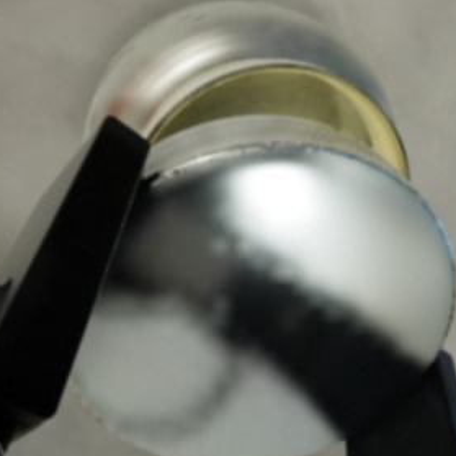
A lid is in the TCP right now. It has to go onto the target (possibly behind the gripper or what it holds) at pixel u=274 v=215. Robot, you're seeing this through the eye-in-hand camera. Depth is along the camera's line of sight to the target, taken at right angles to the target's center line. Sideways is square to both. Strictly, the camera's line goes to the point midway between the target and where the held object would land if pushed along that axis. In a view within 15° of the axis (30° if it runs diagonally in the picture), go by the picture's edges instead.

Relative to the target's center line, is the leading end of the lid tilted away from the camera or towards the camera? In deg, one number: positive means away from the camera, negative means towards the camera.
-2

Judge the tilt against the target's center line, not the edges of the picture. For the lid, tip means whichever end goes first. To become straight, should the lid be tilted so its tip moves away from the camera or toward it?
It should be tilted so its tip moves away from the camera.

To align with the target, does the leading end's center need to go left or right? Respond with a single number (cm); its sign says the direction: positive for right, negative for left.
1.00

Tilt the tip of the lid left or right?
Left

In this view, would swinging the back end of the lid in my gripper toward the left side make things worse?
Yes

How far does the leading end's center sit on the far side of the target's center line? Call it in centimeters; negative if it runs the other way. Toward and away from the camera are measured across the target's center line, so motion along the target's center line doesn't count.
0.40

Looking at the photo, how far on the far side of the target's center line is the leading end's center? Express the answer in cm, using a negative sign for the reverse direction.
0.40
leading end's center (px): [252, 287]
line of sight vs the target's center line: 28°
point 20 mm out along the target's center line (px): [306, 263]
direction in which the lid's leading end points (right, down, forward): [-0.14, -0.44, 0.89]
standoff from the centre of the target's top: 1.28 cm
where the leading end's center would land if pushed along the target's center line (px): [239, 254]
